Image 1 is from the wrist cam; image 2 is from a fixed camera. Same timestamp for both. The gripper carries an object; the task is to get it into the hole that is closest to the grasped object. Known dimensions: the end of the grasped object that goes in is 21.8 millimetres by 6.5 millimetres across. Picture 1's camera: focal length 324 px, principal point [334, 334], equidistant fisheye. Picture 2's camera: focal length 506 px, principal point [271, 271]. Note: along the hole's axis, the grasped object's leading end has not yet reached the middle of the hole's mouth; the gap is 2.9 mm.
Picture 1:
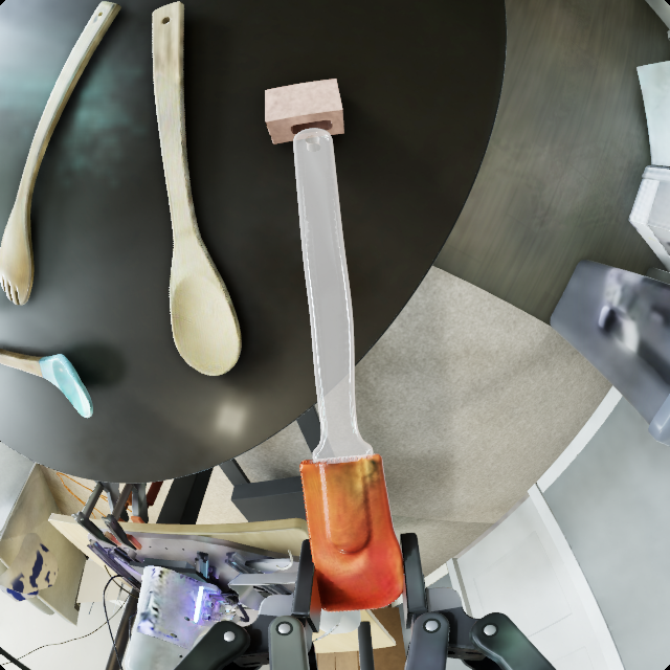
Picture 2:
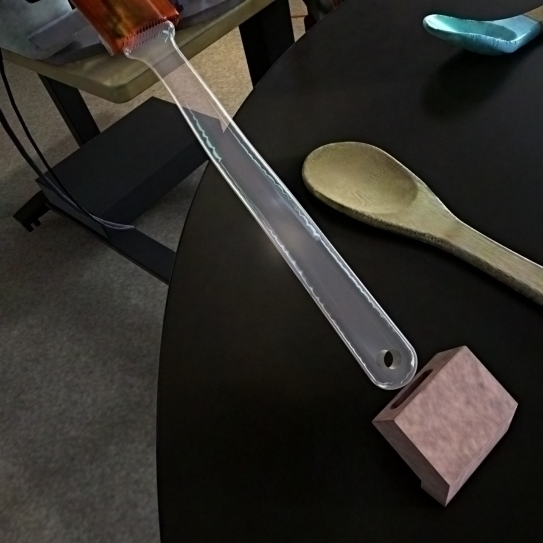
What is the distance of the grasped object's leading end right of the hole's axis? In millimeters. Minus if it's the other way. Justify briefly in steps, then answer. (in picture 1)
Leading end at [311, 130], hole at [311, 127]
Gap along the axis ≈ 2.9 mm
Pushed straight in, it lands at [311, 127]
Its miss has a component of 0.4 px left
Scale that way ≈ 1.74 px/mm
Offset = 0.4 / 1.74 = 0.2 mm
Answer: -0.2
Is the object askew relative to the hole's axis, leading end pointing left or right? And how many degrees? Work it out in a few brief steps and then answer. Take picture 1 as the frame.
Leading end at [311, 130]
50 mm back along its center line: [318, 193]
If it were straight, that would be at [320, 201]
The difference has a component of 0.7 px left
At about 2.03 px/mm, that's 0.7 / 2.03 = 0.3 mm
Its tail end leans asin(0.3 / 50) = 0° that way
Answer: 0°
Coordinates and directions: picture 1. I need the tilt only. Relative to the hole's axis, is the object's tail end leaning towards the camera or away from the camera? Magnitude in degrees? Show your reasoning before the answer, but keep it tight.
Leading end at [311, 130]
50 mm back along its center line: [318, 193]
If it were straight, that would be at [320, 201]
The difference has a component of 7.5 px towards the camera
At about 1.02 px/mm, that's 7.5 / 1.02 = 7.4 mm
Its tail end leans asin(7.4 / 50) = 9° that way, so its leading end points away from the camera
Answer: 9° towards
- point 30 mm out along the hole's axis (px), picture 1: [316, 166]
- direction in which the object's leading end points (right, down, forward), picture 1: [-0.11, -0.96, 0.26]
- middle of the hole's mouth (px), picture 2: [411, 388]
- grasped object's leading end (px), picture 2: [406, 382]
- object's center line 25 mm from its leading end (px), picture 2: [368, 333]
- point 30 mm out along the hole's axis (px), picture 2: [360, 331]
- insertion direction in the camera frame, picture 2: [0.65, 0.75, -0.10]
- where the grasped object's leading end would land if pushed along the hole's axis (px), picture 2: [411, 388]
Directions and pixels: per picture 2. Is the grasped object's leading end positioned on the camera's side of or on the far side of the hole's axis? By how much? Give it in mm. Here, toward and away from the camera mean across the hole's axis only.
0.1 mm to the far side
